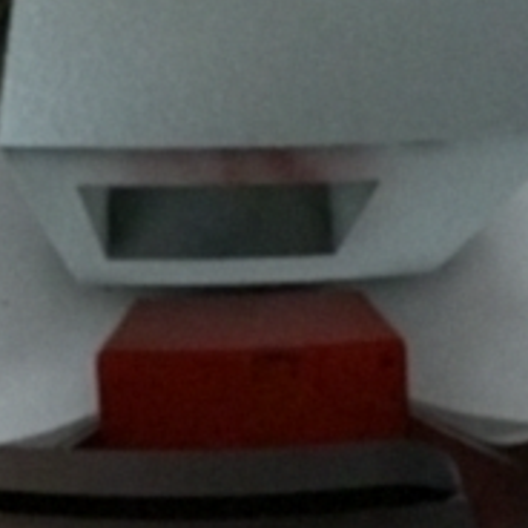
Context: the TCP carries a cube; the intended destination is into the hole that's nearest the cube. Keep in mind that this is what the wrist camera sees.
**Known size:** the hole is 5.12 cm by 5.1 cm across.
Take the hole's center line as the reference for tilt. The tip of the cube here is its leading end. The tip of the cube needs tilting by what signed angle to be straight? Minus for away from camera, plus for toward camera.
-22°
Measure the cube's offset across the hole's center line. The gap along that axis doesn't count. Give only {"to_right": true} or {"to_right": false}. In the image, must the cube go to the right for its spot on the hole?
{"to_right": false}
